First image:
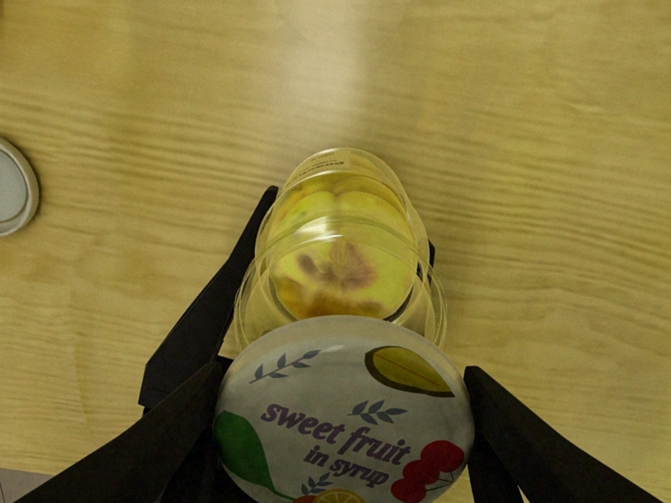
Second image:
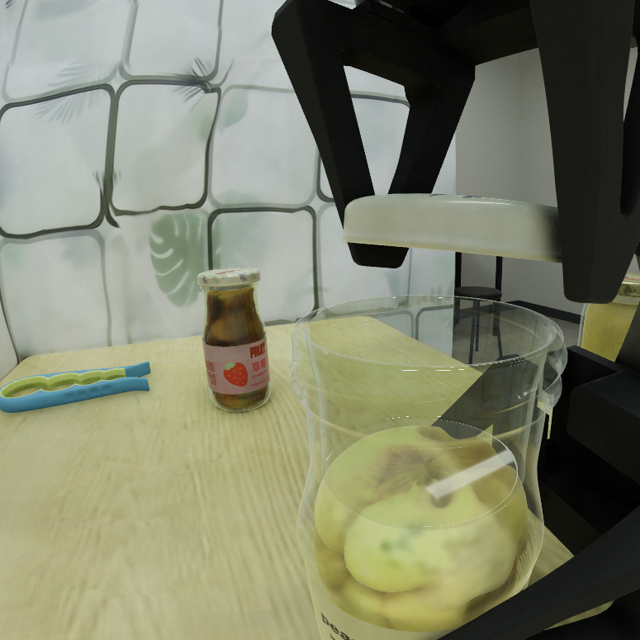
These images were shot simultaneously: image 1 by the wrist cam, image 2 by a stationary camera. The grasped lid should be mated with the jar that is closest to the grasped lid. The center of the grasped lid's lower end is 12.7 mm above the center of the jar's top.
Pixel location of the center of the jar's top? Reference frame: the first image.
(339, 333)
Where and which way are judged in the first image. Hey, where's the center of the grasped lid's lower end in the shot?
(342, 417)
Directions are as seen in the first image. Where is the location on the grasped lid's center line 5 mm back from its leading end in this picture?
(342, 434)
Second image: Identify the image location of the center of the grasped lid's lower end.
(476, 252)
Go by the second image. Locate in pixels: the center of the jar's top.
(428, 319)
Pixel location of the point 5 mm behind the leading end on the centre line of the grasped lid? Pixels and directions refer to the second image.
(478, 229)
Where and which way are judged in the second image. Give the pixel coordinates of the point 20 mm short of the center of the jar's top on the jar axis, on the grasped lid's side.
(429, 217)
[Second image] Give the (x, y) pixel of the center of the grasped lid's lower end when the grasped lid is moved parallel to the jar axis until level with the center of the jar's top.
(474, 308)
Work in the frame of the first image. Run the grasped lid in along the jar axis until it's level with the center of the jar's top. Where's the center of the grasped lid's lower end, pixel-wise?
(343, 384)
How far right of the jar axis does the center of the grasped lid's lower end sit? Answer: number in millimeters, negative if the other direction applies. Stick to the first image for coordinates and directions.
1.2
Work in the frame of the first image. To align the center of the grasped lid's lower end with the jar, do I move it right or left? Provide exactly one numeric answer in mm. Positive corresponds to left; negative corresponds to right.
1.2
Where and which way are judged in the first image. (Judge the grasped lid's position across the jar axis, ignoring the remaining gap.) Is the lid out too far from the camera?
Yes
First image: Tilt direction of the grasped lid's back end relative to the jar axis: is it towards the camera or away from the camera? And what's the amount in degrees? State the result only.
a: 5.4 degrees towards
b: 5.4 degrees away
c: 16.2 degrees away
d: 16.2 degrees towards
b
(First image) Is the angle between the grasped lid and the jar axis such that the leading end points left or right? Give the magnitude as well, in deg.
0.1 degrees right
